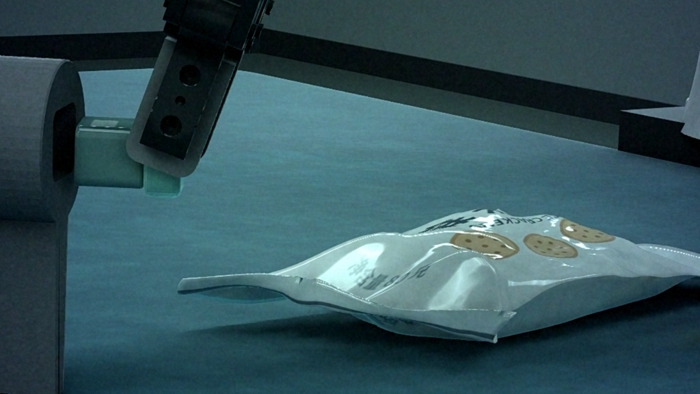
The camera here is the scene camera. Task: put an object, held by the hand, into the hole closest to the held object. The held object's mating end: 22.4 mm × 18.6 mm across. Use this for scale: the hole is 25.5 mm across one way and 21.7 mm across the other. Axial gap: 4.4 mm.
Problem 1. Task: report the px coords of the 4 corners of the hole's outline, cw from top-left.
(53, 112), (75, 100), (75, 169), (52, 184)
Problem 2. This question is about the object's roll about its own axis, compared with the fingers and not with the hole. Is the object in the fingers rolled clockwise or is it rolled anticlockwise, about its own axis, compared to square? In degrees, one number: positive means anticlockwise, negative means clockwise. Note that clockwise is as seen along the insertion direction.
2
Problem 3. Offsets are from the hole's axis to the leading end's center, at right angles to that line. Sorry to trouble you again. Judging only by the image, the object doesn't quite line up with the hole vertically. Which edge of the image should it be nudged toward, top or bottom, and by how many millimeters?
Top, 2.4 mm
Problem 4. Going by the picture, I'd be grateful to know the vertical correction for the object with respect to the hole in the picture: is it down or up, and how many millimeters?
Up, 2.4 mm
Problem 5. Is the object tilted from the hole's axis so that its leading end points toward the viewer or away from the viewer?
toward
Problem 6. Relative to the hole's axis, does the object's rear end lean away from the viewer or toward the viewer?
away
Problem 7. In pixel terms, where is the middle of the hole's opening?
(64, 141)
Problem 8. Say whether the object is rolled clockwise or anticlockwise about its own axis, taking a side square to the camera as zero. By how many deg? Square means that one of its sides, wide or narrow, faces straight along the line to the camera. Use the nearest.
11° anticlockwise
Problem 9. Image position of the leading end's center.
(78, 150)
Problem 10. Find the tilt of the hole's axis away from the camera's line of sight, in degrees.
75
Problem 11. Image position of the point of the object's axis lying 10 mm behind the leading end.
(111, 152)
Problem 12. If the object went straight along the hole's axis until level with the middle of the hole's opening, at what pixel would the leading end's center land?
(64, 149)
